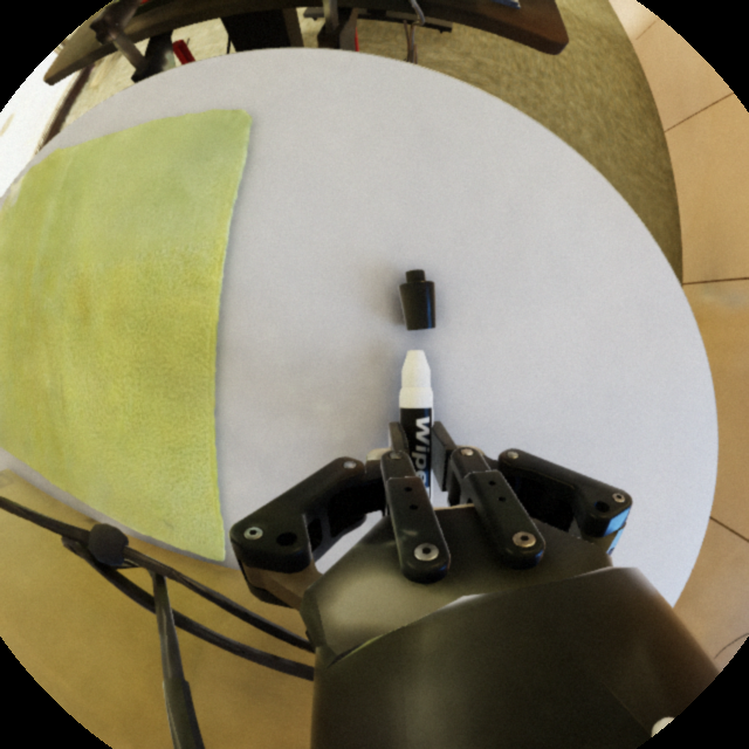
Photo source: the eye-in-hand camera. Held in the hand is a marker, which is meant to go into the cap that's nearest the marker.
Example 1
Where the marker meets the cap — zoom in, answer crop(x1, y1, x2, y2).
crop(330, 310, 470, 450)
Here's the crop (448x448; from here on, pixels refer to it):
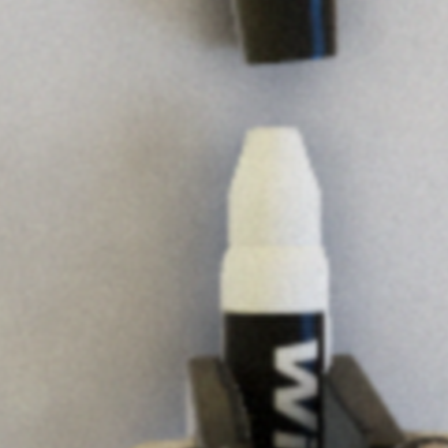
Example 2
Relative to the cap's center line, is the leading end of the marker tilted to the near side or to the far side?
Far side
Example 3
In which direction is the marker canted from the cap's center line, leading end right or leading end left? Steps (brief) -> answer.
Leading end at (273, 130)
50 mm back along its center line: (274, 439)
If it were straight, that would be at (297, 423)
The difference has a component of 23.3 px left
At about 5.99 px/mm, that's 23.3 / 5.99 = 3.9 mm
Its rear end leans asin(3.9 / 50) = 4° that way, so its leading end points right
Answer: Right
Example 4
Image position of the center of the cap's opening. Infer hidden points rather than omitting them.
(291, 59)
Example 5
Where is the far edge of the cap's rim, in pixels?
(290, 58)
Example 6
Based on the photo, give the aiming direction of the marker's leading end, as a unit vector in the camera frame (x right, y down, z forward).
[-0.01, -1.00, 0.02]
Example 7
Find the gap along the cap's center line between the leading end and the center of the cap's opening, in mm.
11.1
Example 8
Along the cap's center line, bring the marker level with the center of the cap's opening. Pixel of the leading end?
(266, 61)
